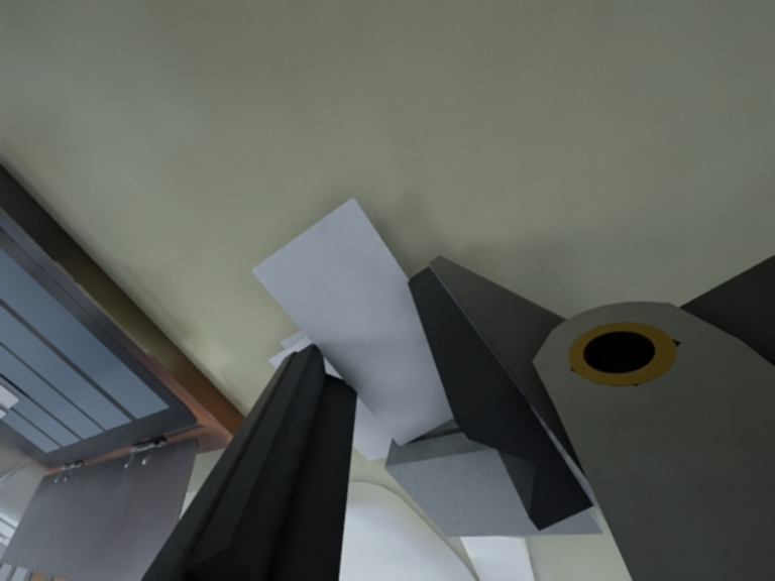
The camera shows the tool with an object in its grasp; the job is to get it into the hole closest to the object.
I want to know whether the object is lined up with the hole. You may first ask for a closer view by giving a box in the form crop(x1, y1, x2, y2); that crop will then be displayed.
crop(240, 130, 570, 460)
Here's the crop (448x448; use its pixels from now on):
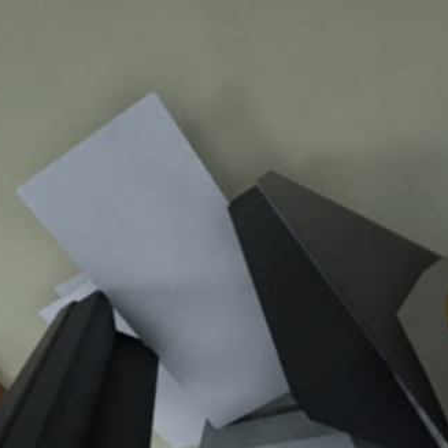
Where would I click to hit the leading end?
[275, 397]
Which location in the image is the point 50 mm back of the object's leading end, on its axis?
[155, 239]
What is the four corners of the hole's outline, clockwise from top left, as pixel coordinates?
[226, 418], [354, 391], [355, 399], [224, 426]
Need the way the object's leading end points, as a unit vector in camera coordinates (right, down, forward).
[0.55, 0.79, 0.27]
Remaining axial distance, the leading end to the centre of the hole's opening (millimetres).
2 mm
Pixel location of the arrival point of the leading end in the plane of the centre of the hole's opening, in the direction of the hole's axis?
[280, 403]
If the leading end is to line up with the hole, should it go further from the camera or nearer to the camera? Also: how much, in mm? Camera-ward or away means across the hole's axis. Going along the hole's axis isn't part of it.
Nearer, 3 mm
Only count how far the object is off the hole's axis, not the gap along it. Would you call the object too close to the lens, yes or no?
No
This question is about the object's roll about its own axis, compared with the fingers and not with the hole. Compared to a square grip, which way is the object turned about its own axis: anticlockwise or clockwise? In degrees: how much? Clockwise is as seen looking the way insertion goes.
Clockwise, 1°
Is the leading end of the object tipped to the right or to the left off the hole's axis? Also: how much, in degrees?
Left, 1°
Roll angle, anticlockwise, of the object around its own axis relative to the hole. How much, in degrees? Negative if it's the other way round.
19
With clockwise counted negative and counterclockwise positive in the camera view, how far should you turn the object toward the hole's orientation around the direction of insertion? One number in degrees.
-19°
